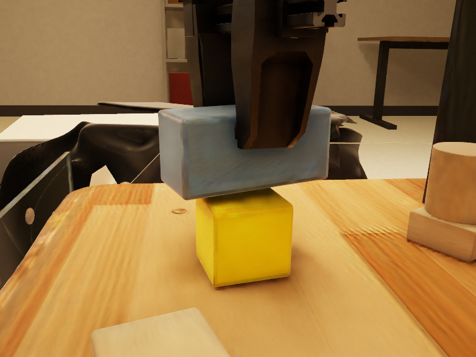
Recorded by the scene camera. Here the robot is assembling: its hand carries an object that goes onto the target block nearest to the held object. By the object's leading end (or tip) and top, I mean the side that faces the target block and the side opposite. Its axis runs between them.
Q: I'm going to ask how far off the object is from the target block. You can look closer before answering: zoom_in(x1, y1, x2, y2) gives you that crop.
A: zoom_in(120, 20, 360, 260)
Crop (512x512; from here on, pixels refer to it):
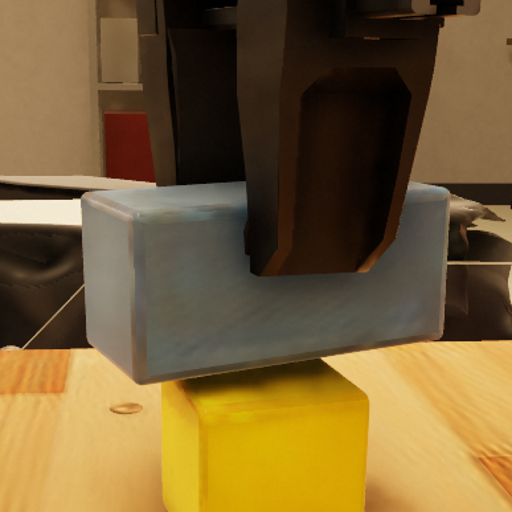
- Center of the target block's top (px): [260, 375]
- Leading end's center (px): [265, 342]
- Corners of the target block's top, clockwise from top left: [158, 358], [311, 346], [373, 394], [198, 411]
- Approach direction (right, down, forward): [-0.02, 0.96, 0.28]
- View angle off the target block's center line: 72°
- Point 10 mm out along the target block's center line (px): [261, 321]
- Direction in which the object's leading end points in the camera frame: [0.01, 0.96, 0.28]
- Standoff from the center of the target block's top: 3.6 mm
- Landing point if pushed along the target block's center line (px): [265, 361]
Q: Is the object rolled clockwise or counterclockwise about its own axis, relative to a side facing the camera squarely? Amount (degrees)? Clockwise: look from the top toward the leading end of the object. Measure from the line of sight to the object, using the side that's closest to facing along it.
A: 26° counterclockwise
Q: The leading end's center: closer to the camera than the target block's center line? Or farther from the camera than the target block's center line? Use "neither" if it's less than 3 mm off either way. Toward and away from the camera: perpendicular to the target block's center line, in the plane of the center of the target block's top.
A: Farther
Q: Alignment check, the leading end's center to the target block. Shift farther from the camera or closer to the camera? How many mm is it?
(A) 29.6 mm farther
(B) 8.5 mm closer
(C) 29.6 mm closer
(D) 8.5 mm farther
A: B
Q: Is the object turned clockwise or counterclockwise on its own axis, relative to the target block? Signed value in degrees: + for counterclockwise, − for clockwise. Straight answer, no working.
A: 8
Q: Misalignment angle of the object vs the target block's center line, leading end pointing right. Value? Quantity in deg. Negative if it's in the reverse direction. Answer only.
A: 1
